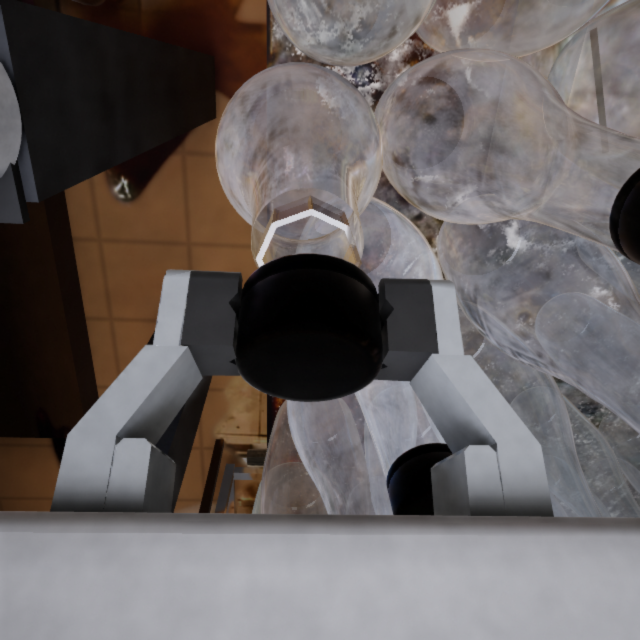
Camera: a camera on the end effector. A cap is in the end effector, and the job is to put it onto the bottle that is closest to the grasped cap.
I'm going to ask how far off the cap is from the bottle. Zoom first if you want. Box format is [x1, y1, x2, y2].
[120, 120, 400, 400]
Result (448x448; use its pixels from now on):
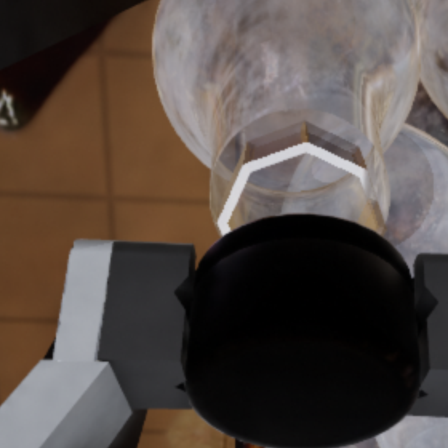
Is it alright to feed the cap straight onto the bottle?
Not yet. Tilt the cap's back end 3° to the right and 26° toward the viewer, pivoting on its leading end. Move the cap 6 mm toward the viewer. Then slide it straight on.
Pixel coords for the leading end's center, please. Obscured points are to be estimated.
(303, 290)
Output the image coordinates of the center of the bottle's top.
(302, 226)
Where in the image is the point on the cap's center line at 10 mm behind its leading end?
(303, 348)
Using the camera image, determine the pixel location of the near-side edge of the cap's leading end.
(295, 211)
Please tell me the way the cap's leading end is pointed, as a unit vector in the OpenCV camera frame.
[-0.01, -0.79, 0.62]
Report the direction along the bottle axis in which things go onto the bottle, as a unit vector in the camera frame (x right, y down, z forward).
[-0.04, -0.44, 0.90]
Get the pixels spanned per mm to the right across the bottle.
6.9
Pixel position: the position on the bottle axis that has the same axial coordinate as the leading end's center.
(304, 249)
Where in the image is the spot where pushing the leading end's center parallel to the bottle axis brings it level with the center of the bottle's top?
(301, 264)
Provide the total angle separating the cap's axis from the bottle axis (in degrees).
26
